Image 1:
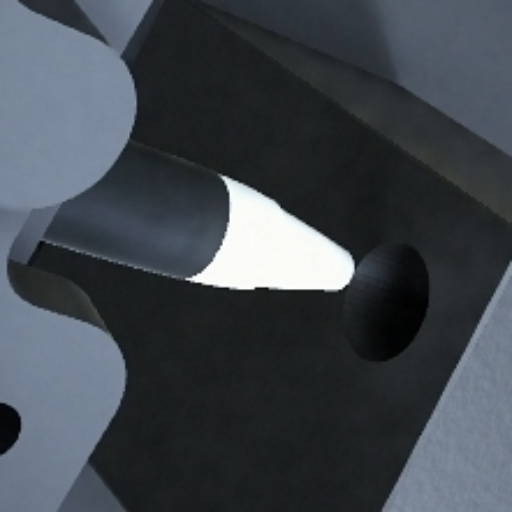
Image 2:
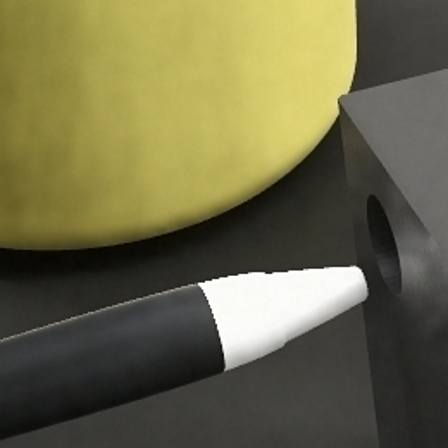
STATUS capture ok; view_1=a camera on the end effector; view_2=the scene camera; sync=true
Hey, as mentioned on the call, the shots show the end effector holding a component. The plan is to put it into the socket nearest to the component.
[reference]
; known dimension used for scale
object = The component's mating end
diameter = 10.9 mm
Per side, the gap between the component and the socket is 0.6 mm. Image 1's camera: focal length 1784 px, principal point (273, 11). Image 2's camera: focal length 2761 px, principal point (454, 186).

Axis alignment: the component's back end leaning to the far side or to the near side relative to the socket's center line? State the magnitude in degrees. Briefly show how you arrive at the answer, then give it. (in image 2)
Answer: If it were straight, the component would be seen about 78° from end-on
It's seen about 78° from end-on
Its back end leans 78 - 78 = 0°
Final answer: 0°
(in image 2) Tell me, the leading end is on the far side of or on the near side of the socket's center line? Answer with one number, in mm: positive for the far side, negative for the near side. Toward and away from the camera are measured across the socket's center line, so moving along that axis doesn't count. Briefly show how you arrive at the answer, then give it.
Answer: Image 2: leading end at (362, 282), socket at (384, 245)
Image 1: leading end at (342, 271), socket at (385, 301)
Let g be the gap along the axis, d the offset away from image 2's camera, and s the offset downward in image 2
s ≈ 3.4 mm
In image 2 it looks 3.4 mm out along the axis: 0.98 g + 0.22 d = 3.4
In image 1 it looks -1.5 mm across the axis (down is positive): -0.95 d + 0.32 s = -1.5
Solving: g = 2.9 mm, d = 2.7 mm
Final answer: 2.7
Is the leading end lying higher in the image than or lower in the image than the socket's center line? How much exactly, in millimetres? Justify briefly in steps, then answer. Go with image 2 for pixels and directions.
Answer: Leading end at (362, 282), socket at (384, 245)
Gap along the axis ≈ 2.9 mm
Pushed straight in, it lands at (386, 275)
Its miss has a component of 30.0 px toward the bottom of the picture
Scale that way ≈ 8.76 px/mm
Offset = 30.0 / 8.76 = 3.4 mm
Final answer: 3.4 mm lower
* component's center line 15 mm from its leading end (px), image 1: (223, 233)
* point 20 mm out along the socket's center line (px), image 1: (229, 251)
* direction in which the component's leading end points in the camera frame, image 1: [0.77, 0.32, 0.56]
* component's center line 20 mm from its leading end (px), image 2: (196, 332)
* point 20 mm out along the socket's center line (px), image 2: (215, 290)
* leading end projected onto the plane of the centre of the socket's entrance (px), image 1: (363, 277)
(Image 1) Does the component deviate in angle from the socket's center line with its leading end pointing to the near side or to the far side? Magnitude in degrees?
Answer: 2° to the near side
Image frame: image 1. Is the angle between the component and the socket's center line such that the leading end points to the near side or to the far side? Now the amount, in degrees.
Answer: 2° to the near side
